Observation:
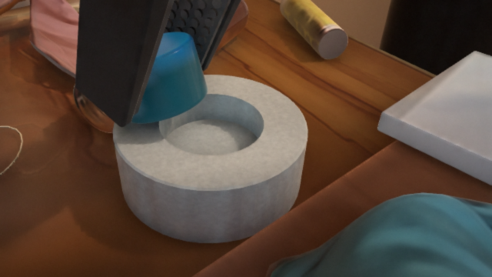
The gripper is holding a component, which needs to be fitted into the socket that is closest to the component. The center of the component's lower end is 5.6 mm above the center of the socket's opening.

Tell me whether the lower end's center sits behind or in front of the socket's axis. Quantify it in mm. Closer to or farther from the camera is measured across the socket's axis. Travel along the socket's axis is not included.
5.7 mm behind

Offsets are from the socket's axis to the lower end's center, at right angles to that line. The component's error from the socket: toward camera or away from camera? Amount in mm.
Away from camera, 5.7 mm.

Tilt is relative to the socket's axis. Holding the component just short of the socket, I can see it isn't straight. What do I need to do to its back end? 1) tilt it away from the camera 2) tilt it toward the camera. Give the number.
2

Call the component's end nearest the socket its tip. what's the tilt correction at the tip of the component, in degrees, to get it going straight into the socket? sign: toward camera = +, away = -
-10°

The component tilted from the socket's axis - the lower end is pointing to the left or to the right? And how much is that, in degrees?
14 deg right

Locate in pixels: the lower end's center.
(164,101)

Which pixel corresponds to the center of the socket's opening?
(211,121)

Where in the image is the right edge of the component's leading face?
(208,89)

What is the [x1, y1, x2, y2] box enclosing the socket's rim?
[158, 93, 263, 155]

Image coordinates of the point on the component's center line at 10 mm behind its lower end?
(155,76)

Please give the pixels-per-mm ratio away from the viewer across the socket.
1.6

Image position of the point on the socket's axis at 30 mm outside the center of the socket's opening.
(211,45)

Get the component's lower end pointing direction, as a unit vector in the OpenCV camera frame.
[0.23, 0.85, 0.48]

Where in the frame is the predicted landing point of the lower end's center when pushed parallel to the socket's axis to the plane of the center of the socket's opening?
(166,114)

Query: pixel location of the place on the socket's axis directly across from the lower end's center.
(211,108)
